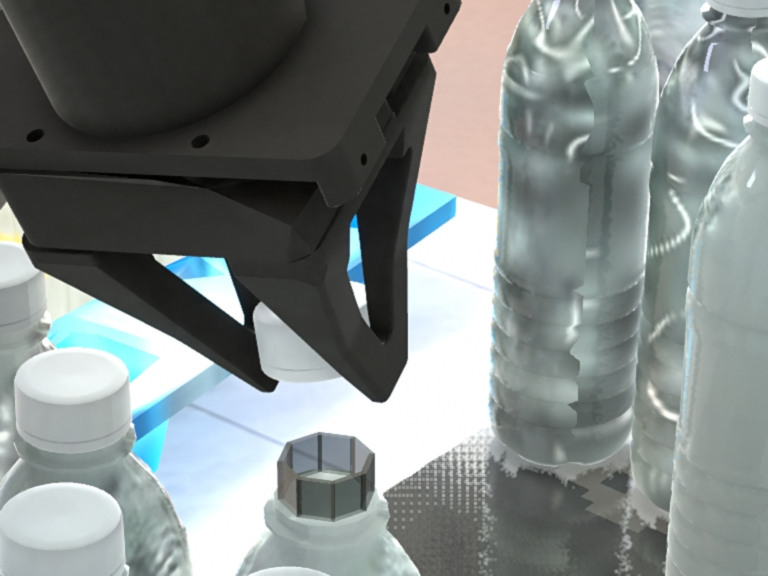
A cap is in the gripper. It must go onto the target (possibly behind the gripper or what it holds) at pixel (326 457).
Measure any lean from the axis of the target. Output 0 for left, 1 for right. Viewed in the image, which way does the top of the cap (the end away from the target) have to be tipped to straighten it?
1
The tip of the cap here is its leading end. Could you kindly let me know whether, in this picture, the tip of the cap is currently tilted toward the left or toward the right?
The tip is tilted toward the right.
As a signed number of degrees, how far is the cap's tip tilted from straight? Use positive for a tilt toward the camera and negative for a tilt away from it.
+9°
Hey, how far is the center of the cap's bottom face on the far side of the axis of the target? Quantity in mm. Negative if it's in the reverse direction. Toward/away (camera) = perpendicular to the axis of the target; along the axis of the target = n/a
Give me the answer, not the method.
-1
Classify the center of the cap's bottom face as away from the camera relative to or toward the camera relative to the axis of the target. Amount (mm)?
toward, 1 mm
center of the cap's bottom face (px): [322, 358]
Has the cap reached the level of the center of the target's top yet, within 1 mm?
no
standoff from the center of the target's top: 28 mm
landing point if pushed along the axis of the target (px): [322, 460]
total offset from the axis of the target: 2 mm
